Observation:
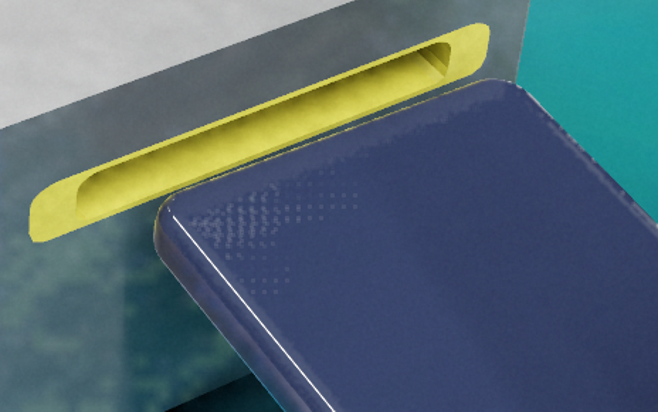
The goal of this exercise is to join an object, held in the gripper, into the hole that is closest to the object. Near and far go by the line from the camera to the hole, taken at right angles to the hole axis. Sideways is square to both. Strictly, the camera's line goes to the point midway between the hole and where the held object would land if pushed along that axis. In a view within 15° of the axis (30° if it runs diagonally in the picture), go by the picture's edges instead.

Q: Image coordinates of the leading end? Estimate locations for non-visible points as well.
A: (329, 147)
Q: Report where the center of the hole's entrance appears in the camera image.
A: (271, 126)
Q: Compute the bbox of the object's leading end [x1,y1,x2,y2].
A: [150, 68, 496, 231]
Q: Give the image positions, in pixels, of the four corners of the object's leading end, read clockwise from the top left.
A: (154, 193), (496, 68), (488, 104), (150, 231)
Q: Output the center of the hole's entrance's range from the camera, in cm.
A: 43.5 cm
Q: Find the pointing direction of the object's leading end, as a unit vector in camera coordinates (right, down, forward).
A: [-0.58, -0.61, 0.54]
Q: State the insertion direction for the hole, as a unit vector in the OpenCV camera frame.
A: [-0.60, -0.57, 0.56]
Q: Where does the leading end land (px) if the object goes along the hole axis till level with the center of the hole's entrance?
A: (305, 123)
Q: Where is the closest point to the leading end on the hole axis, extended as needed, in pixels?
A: (295, 151)
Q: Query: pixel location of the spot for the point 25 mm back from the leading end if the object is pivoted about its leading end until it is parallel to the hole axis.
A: (420, 237)
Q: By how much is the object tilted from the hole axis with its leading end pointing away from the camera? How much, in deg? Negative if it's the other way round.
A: -1
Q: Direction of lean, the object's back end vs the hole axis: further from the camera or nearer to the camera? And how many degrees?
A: Further, 1°
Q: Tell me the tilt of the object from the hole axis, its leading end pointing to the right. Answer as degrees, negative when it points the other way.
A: 3
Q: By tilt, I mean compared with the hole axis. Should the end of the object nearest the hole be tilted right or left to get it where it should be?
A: left
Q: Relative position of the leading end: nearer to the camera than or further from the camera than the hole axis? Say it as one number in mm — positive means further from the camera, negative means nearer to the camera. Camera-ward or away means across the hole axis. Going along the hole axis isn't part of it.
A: 5.9
